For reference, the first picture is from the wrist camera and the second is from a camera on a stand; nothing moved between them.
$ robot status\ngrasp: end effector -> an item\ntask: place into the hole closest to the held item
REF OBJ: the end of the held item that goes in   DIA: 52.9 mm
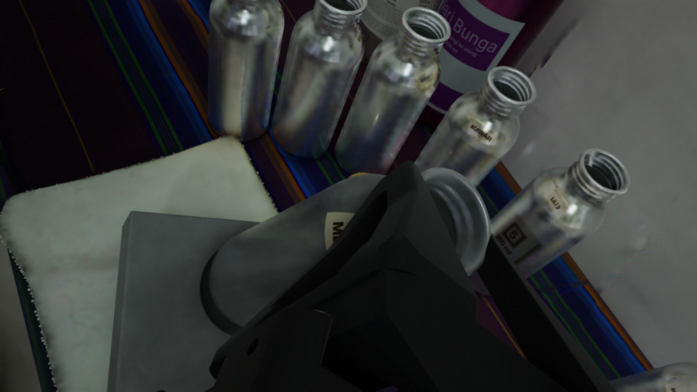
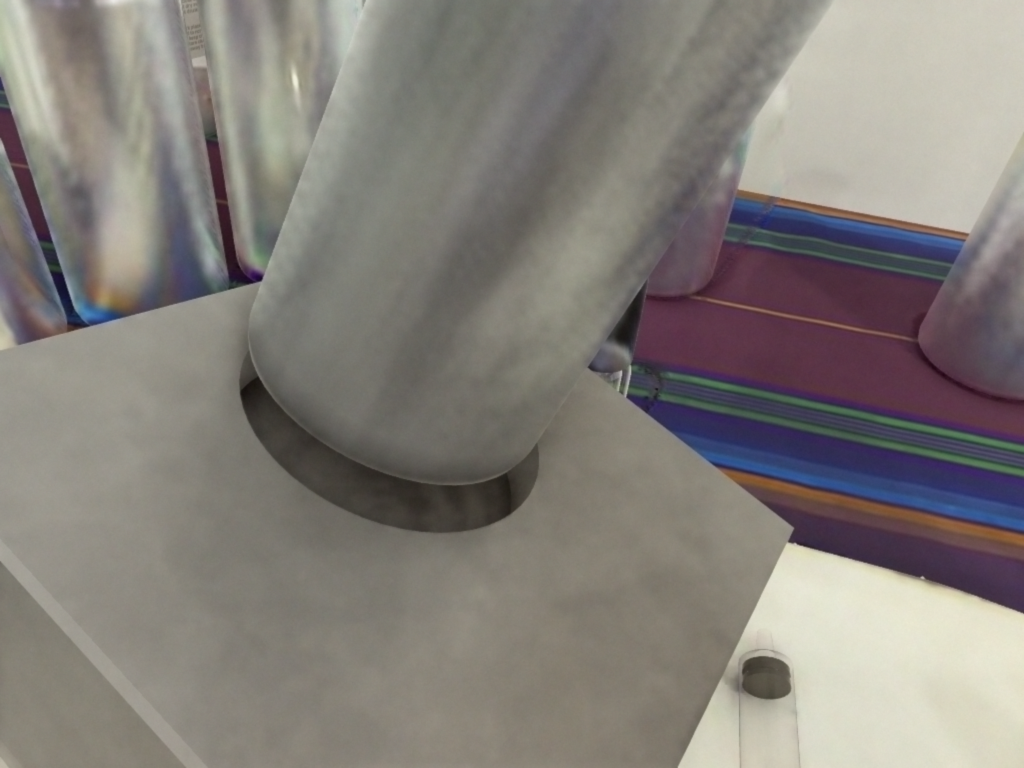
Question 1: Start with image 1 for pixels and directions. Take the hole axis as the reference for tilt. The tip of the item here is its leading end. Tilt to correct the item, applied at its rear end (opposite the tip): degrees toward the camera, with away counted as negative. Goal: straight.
2°
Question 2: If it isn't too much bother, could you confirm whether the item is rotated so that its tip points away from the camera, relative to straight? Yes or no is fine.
No
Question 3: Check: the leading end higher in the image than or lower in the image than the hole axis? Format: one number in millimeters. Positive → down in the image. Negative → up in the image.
-2.9
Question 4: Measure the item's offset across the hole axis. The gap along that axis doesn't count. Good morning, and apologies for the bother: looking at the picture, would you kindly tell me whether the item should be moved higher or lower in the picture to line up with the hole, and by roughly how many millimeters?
Lower, by 2.9 mm
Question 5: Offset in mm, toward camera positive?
-3.5 mm
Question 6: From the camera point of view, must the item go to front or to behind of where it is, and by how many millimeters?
To front, 3.5 mm
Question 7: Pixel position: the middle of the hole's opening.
(248, 287)
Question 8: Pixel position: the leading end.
(255, 279)
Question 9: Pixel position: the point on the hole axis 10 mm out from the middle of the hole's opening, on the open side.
(255, 285)
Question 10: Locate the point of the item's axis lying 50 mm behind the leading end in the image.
(296, 266)
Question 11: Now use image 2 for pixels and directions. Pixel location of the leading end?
(398, 375)
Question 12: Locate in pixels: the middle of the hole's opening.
(399, 409)
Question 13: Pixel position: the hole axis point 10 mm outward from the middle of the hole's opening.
(419, 366)
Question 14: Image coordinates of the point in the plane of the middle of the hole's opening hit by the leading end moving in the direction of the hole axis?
(391, 391)
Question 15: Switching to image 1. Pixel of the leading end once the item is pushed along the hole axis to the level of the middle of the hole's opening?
(252, 280)
